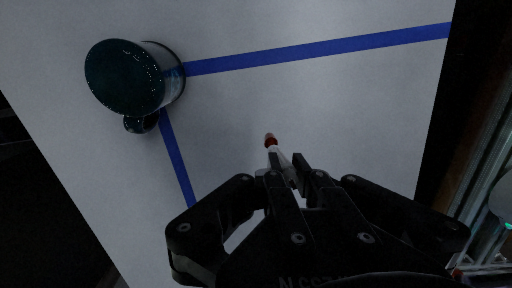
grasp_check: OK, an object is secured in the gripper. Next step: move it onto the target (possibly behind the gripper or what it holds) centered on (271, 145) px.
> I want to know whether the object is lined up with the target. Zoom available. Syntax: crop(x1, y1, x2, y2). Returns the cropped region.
crop(240, 100, 340, 200)
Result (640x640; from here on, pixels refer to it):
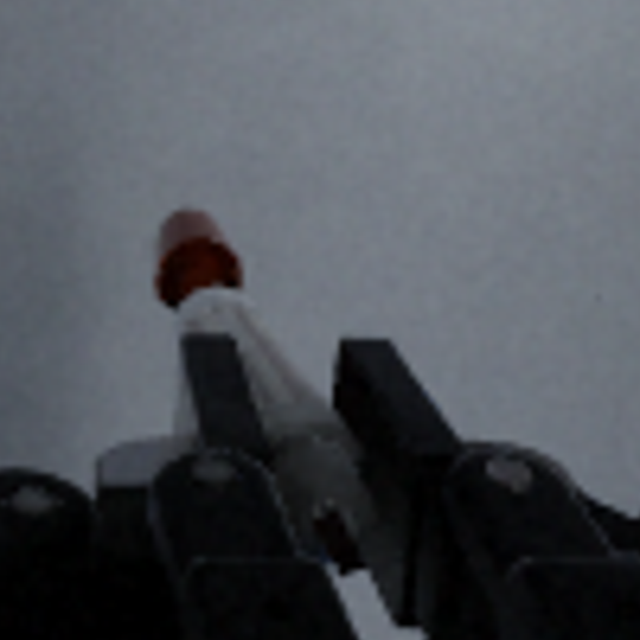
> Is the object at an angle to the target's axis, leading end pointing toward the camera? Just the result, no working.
no
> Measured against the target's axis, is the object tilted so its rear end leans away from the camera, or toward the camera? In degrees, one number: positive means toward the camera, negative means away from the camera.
13
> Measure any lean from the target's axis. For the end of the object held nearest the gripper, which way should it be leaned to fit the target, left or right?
left
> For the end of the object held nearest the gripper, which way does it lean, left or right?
right
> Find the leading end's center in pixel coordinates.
(216, 331)
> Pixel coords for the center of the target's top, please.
(202, 288)
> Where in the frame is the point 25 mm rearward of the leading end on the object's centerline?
(233, 362)
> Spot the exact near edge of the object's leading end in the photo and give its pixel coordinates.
(203, 287)
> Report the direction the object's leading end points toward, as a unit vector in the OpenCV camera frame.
[-0.04, -0.18, 0.98]
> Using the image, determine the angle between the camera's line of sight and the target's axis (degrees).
25 degrees
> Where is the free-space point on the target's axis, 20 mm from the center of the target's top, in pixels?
(213, 330)
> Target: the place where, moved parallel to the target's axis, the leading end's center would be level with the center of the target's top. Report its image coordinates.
(203, 287)
